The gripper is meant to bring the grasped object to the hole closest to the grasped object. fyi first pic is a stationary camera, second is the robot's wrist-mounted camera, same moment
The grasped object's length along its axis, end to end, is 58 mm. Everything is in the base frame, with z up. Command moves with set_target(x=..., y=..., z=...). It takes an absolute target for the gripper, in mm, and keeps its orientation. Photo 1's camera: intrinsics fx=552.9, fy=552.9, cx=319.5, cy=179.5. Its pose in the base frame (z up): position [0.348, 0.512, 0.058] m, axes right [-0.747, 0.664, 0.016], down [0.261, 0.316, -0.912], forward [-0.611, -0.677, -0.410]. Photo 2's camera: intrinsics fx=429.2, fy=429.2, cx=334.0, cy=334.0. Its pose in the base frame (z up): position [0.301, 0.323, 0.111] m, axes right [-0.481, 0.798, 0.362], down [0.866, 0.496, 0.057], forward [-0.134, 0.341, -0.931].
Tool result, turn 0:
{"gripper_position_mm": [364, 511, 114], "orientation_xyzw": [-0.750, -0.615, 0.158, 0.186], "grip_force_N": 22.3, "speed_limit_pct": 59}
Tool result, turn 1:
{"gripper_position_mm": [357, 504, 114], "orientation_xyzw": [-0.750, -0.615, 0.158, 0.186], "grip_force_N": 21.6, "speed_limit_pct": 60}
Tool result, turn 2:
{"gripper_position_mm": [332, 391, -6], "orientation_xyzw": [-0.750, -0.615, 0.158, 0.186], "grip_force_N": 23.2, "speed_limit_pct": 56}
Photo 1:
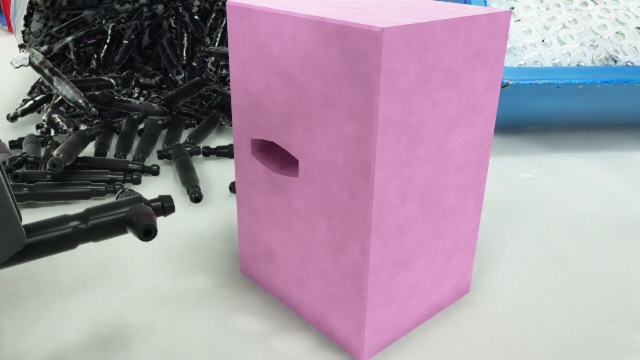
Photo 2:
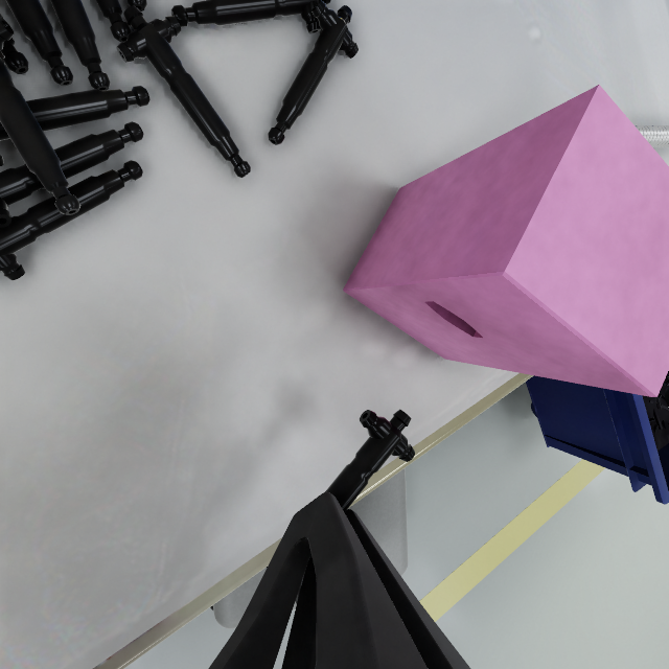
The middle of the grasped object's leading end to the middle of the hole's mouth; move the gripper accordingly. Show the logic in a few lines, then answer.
Now at [332, 391, -6]
Move by [-33, -2, 3]
x: 332 - 33 = 299
y: 391 - 2 = 389
z: -6 + 3 = -3
So: set_target(x=299, y=389, z=-3)
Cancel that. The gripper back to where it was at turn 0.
set_target(x=364, y=511, z=114)
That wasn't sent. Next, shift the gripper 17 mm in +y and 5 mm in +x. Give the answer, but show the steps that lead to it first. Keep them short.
Now at [332, 391, -6]
Move by [5, 17, 0]
x: 332 + 5 = 337
y: 391 + 17 = 408
z: -6 + 0 = -6
So: set_target(x=337, y=408, z=-6)
